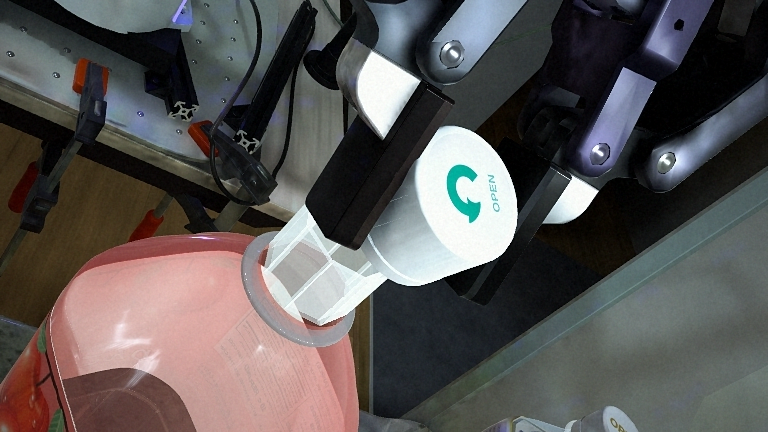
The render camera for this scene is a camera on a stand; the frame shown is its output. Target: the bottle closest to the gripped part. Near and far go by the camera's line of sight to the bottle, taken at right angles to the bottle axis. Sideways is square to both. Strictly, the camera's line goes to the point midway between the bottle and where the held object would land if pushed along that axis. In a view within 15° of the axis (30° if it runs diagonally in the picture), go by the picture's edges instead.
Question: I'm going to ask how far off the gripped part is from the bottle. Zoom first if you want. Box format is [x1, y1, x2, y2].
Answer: [210, 90, 500, 380]
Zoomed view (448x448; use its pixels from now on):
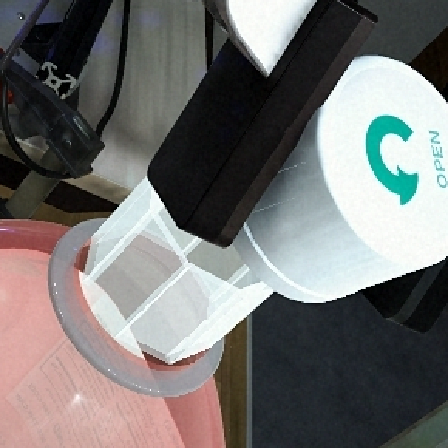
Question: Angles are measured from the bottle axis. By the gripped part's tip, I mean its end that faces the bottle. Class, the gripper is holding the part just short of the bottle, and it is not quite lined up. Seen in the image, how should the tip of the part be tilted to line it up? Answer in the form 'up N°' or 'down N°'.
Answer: down 13°
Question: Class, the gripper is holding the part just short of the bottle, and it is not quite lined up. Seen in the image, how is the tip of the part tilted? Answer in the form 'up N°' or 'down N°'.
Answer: up 13°
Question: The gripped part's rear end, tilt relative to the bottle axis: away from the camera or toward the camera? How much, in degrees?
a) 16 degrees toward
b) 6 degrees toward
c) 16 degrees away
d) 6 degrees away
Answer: a
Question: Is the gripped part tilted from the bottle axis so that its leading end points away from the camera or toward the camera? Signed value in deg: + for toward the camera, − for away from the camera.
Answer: -16
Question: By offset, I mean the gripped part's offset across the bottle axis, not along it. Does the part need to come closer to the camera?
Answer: Yes.
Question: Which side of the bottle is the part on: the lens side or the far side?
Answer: the far side
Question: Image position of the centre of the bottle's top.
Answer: (220, 223)
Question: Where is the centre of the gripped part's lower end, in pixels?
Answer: (298, 201)
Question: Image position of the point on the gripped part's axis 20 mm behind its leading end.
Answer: (388, 162)
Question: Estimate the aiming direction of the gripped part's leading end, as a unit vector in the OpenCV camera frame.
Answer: [-0.60, 0.27, 0.75]
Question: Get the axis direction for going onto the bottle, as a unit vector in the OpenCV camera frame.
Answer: [-0.60, 0.57, 0.55]
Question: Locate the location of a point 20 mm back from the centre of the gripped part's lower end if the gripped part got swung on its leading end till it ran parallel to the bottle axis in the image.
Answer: (385, 121)
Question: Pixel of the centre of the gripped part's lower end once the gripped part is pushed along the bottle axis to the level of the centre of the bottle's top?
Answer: (265, 232)
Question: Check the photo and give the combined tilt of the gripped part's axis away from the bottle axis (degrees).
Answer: 21 degrees
